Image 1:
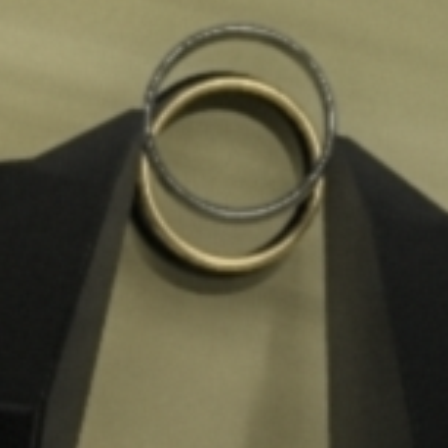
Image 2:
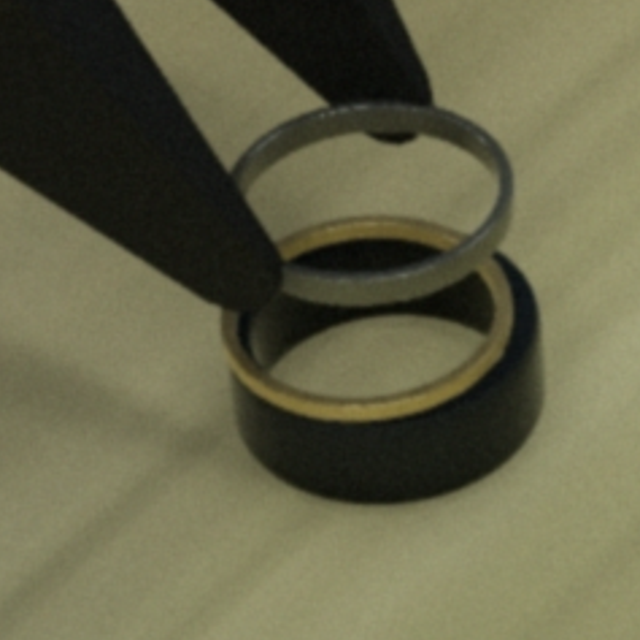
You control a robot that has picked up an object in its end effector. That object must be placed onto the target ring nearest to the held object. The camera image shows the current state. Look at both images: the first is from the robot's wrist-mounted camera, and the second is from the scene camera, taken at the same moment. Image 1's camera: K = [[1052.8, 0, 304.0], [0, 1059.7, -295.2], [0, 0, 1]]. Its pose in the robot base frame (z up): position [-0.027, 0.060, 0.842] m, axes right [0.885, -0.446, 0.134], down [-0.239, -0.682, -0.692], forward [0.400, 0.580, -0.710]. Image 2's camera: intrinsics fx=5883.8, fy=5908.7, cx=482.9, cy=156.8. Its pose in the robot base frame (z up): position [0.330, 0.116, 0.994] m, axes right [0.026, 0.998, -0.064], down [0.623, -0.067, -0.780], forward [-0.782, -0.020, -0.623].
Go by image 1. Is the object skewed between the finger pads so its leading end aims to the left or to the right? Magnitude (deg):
Unclear from this view: probably between 24° left and 7° right. A closer look or another angle would help.
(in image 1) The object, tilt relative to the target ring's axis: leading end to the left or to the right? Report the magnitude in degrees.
0°
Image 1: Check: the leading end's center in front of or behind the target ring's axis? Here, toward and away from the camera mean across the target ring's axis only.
Behind
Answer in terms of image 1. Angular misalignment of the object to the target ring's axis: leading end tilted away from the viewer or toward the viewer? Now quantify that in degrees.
Away, 1°
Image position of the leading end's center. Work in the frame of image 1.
(238, 123)
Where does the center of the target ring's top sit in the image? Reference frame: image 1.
(233, 164)
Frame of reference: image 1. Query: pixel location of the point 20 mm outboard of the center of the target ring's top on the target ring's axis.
(250, 87)
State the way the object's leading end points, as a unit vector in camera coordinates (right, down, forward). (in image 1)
[-0.12, 0.68, 0.72]
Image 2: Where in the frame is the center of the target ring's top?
(365, 307)
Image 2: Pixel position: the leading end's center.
(370, 214)
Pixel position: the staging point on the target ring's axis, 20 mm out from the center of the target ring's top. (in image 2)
(343, 90)
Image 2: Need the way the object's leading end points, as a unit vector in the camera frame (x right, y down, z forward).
[0.07, 0.79, 0.61]
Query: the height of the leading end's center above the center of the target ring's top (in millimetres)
9 mm
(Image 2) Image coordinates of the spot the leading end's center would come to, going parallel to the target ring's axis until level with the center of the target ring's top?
(379, 308)
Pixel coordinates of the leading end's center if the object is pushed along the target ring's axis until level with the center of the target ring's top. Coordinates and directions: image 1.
(231, 155)
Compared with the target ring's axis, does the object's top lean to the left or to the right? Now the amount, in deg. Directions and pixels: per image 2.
0°
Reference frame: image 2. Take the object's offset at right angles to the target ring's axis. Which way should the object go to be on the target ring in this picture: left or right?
left
